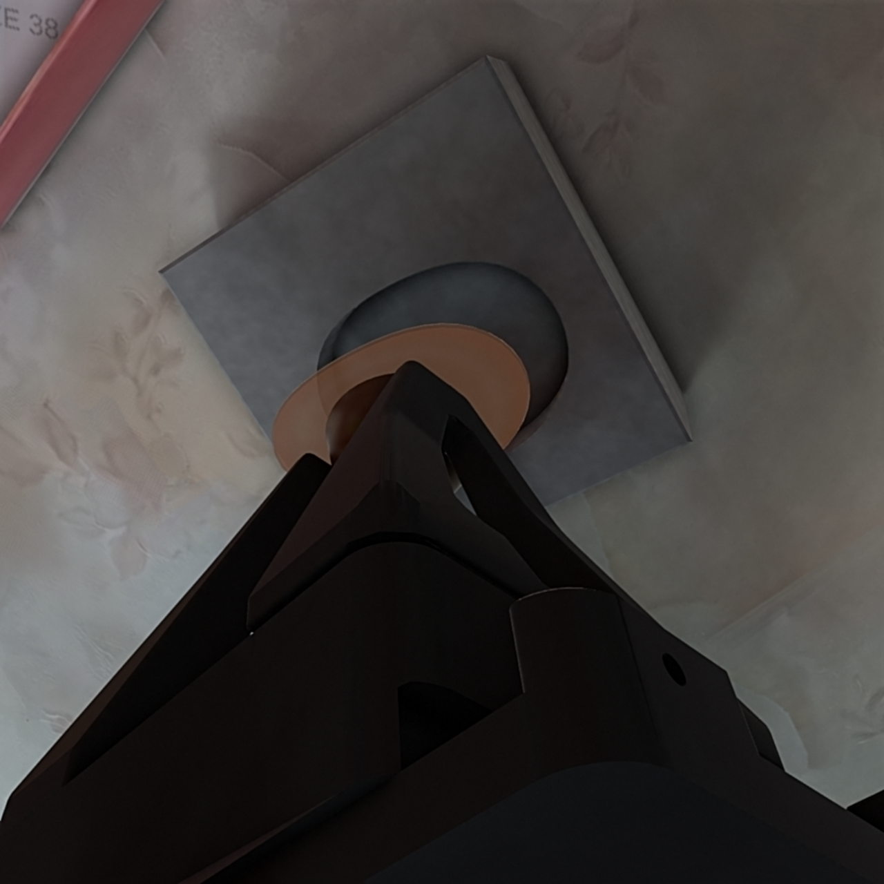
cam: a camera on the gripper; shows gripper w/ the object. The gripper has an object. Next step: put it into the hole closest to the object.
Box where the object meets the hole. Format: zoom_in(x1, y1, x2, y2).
zoom_in(170, 110, 680, 620)
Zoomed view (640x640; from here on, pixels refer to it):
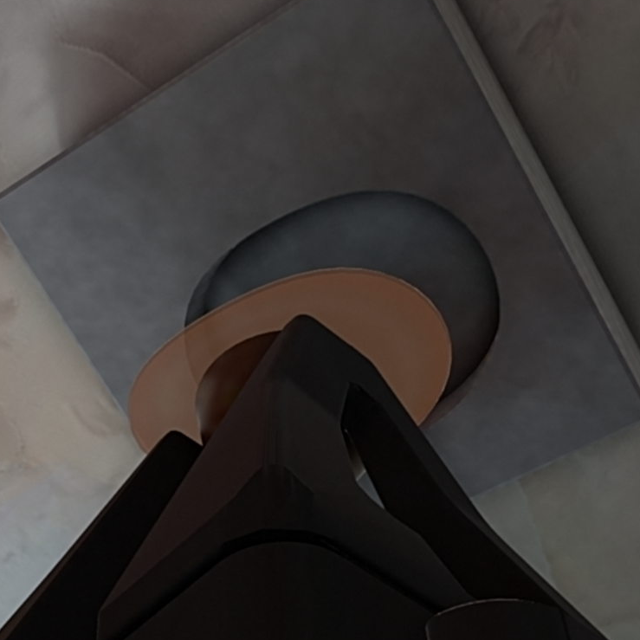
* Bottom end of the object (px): (289, 386)
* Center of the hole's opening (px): (337, 327)
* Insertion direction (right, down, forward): [0.19, -0.34, 0.92]
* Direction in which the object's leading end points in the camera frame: [-0.12, -0.67, 0.73]
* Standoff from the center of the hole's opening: 9.8 mm
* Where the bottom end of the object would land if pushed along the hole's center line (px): (303, 366)
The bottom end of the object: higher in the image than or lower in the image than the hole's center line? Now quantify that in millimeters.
Lower, 6.6 mm
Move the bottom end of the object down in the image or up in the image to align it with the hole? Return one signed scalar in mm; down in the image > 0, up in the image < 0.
-6.6
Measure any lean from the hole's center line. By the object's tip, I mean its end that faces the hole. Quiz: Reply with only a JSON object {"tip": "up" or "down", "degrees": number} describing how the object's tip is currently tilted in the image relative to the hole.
{"tip": "up", "degrees": 22}
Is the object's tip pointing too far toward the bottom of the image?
No
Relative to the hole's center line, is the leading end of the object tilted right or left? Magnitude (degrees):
Left, 17 degrees
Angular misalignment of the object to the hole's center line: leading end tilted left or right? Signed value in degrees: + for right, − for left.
-17
